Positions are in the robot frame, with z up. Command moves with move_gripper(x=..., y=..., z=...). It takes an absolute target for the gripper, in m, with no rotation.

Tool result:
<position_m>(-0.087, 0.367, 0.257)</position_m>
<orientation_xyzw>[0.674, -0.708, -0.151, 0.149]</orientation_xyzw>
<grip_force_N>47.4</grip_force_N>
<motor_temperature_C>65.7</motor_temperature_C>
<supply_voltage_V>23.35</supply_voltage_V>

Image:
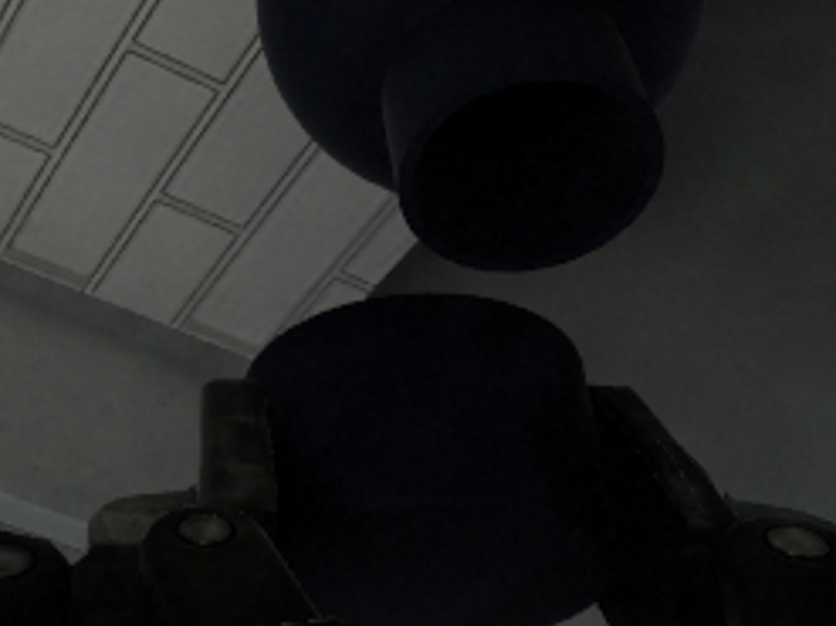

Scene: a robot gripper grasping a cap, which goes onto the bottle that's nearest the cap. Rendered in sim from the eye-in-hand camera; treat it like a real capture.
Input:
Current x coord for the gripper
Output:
-0.087
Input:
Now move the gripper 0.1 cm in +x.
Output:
move_gripper(x=-0.086, y=0.367, z=0.257)
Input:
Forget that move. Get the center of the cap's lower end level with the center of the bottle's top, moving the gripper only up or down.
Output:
move_gripper(x=-0.087, y=0.367, z=0.225)
